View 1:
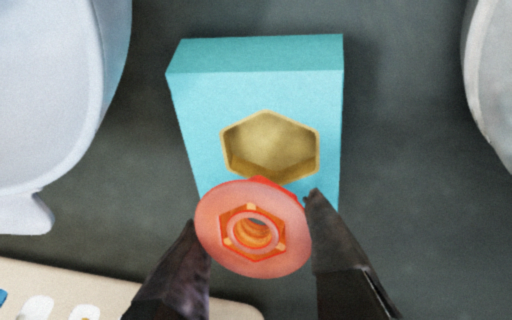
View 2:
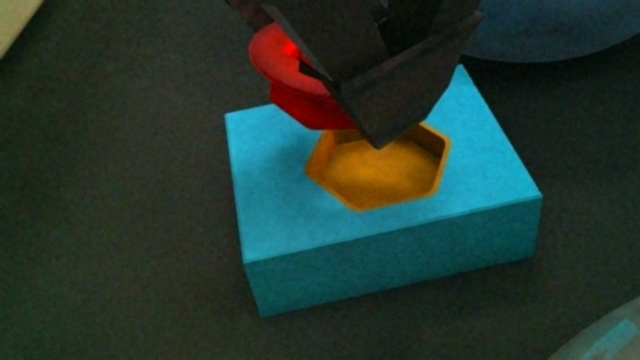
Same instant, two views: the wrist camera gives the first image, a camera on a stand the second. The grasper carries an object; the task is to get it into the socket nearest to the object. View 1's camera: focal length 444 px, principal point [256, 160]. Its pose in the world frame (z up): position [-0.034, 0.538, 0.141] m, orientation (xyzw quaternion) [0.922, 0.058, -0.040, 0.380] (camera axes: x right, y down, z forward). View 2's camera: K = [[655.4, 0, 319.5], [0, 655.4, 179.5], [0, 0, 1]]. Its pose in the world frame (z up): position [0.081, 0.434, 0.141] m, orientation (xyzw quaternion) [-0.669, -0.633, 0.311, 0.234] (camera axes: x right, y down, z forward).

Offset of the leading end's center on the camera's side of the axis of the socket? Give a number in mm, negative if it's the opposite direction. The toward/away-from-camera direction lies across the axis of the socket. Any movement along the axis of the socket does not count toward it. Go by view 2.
-1
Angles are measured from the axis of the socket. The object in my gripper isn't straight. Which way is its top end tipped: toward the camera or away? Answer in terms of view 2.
Away from the camera.
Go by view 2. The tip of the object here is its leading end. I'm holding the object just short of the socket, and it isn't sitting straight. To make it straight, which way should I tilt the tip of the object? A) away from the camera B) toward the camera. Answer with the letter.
A
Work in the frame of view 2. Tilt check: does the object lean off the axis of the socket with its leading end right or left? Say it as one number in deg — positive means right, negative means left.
-13
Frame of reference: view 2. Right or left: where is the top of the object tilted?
right
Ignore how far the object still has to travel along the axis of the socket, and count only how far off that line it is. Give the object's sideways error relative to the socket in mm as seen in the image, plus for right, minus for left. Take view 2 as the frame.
-9 mm
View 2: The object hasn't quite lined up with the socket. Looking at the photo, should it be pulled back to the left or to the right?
It should be pulled back to the right.
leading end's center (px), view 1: [261, 209]
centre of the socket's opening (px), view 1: [270, 151]
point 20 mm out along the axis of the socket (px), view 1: [263, 197]
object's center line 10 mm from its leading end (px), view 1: [253, 229]
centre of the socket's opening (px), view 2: [377, 155]
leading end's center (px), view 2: [330, 100]
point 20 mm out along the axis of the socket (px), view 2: [372, 88]
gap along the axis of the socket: 17 mm
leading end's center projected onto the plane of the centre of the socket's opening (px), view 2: [338, 158]
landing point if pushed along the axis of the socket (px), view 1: [266, 171]
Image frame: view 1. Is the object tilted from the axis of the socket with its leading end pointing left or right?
right
